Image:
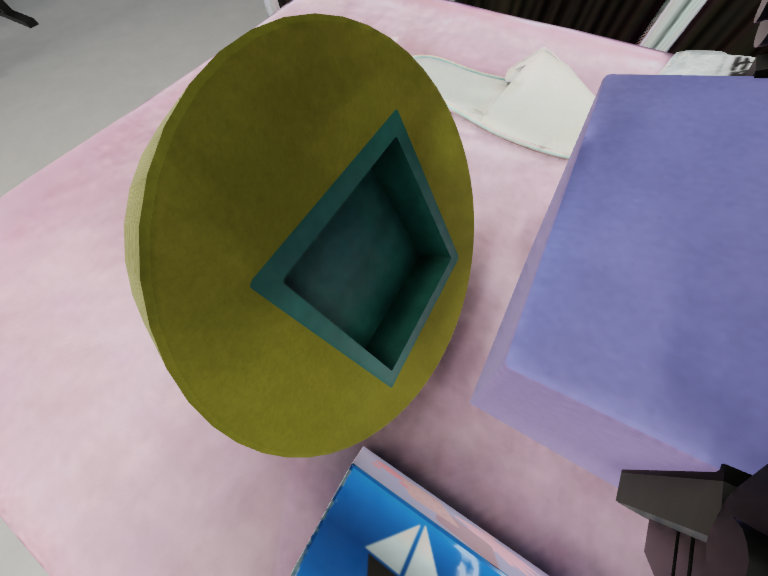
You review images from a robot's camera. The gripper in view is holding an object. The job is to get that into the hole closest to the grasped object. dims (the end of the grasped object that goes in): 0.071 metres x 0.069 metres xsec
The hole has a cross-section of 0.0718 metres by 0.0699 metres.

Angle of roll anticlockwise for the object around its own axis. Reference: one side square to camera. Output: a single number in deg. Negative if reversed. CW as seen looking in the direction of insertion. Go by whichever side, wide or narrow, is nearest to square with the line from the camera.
-31

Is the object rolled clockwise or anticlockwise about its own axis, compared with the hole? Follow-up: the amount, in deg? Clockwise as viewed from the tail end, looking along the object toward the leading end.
anticlockwise, 3°

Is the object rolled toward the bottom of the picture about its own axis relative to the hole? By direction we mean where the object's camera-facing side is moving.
yes

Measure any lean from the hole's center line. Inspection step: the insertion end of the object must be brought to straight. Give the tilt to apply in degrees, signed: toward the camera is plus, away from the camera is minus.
-15°

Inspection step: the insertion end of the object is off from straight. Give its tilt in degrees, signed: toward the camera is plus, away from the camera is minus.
15°

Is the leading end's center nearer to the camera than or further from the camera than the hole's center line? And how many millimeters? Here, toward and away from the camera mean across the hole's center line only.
nearer, 4 mm

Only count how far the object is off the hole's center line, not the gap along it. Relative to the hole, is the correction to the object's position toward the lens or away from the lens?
Away from the lens

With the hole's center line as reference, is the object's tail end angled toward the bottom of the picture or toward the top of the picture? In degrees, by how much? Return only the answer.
down, 9°

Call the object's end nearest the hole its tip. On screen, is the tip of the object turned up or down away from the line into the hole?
up
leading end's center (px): (517, 281)
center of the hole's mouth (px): (394, 266)
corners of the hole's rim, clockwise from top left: (396, 135), (451, 258), (392, 371), (281, 281)
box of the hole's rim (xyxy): [281, 135, 451, 371]
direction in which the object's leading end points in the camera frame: [-0.85, -0.33, 0.41]

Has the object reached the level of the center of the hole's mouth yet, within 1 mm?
no
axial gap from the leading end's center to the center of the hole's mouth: 50 mm
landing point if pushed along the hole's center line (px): (389, 262)
